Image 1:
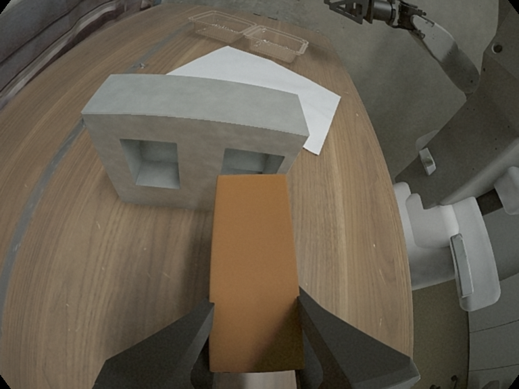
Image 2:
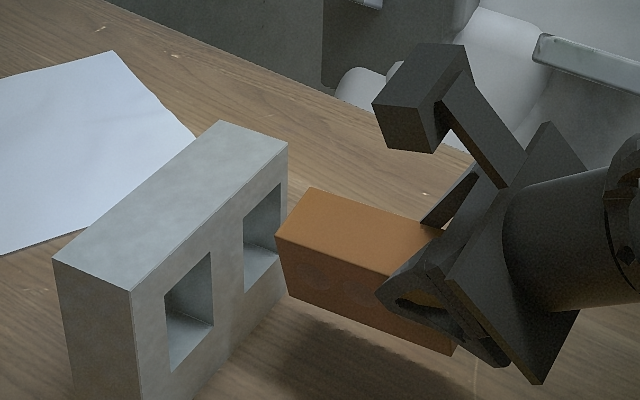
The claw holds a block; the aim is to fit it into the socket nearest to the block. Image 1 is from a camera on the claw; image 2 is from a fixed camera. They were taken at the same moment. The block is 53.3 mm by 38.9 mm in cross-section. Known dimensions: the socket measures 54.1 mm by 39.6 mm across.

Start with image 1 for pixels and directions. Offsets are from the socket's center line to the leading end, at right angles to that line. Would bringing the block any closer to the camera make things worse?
Yes
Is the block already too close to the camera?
Yes
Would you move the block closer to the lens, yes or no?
No
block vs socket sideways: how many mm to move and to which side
3.0 mm, left
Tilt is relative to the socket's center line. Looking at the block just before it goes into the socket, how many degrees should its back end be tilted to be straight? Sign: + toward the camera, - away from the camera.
-3°
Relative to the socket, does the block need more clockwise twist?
Yes.
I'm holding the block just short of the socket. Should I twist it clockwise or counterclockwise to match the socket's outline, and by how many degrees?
Clockwise, 14 degrees.
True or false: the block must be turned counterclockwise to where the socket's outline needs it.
False
